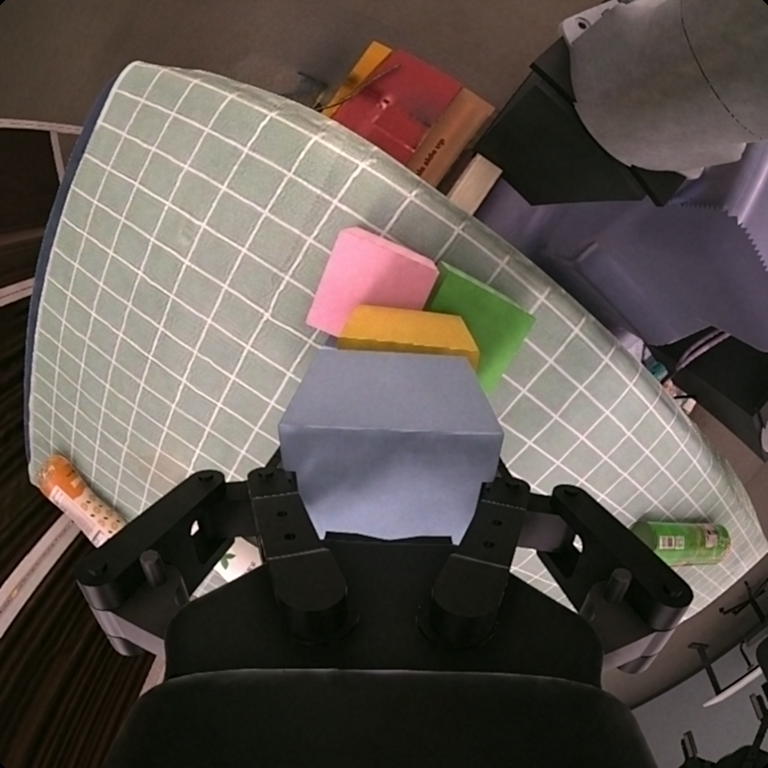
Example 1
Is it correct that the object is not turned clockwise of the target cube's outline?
Yes

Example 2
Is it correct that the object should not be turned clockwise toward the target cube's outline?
No

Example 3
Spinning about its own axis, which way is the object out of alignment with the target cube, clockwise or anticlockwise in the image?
It's out anticlockwise.

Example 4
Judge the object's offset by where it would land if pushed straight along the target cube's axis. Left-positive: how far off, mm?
5.4 mm

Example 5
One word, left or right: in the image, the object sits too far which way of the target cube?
left

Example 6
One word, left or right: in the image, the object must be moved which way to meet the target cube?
right
